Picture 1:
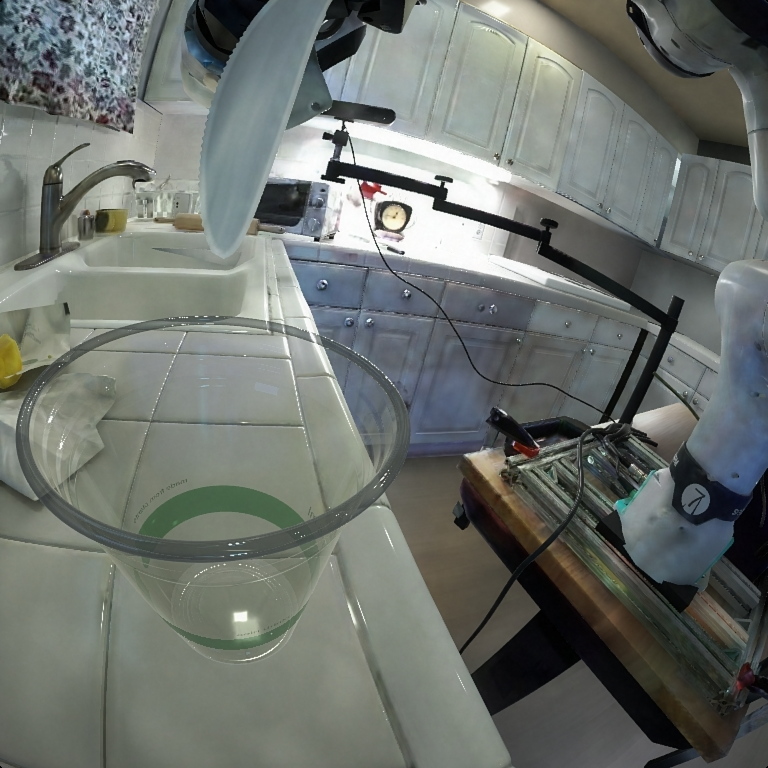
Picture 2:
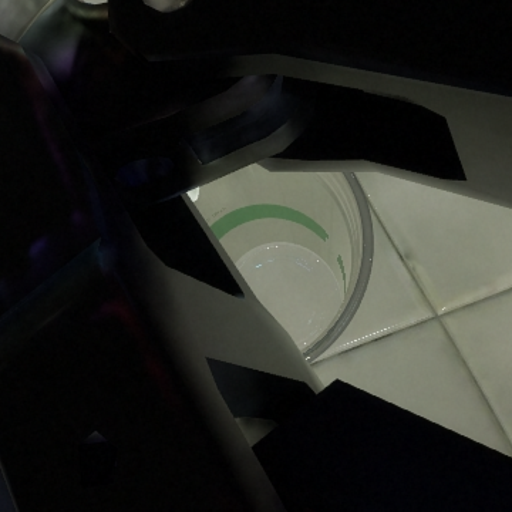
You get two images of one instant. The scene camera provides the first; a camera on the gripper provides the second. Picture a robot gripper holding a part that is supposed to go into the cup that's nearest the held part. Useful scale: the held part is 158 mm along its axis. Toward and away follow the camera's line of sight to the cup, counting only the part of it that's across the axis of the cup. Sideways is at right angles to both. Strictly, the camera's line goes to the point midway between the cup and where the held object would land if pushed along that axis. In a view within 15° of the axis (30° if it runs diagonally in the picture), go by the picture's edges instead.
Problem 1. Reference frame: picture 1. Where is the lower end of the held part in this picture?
[220, 257]
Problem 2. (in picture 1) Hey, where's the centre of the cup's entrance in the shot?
[211, 381]
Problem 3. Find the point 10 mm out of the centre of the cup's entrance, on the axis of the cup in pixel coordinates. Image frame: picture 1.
[211, 342]
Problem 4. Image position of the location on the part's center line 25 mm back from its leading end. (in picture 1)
[252, 137]
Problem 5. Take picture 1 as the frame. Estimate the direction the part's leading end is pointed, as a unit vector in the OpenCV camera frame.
[-0.28, 0.90, 0.33]
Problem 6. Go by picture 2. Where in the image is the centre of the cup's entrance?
[222, 234]
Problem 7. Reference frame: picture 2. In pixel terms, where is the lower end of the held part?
[192, 201]
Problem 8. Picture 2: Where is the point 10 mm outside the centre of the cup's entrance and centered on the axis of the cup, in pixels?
[214, 225]
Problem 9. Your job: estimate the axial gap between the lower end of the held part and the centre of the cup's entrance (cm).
2.92 cm
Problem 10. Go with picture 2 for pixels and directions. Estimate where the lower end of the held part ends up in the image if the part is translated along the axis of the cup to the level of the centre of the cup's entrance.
[217, 230]
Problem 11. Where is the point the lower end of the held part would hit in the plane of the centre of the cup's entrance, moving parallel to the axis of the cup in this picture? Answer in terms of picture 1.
[215, 386]
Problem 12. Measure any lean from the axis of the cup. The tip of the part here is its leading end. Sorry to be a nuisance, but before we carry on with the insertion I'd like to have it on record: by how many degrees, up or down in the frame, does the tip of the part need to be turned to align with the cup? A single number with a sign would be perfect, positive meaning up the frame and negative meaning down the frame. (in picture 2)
-6.8°
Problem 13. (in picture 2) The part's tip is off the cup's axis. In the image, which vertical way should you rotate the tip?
Down
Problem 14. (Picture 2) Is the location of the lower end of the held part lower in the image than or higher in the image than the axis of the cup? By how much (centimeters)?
higher, 0.17 cm
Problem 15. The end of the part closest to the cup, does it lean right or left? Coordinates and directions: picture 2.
It leans right.
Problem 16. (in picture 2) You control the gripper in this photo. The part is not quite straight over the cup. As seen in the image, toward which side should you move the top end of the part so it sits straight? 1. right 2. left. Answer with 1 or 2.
1
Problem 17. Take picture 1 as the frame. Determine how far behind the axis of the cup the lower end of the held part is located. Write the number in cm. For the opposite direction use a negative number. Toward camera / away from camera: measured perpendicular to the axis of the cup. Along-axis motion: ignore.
-0.22
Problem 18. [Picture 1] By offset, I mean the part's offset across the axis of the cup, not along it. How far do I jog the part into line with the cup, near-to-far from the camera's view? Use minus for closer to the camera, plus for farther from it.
+2.2 mm
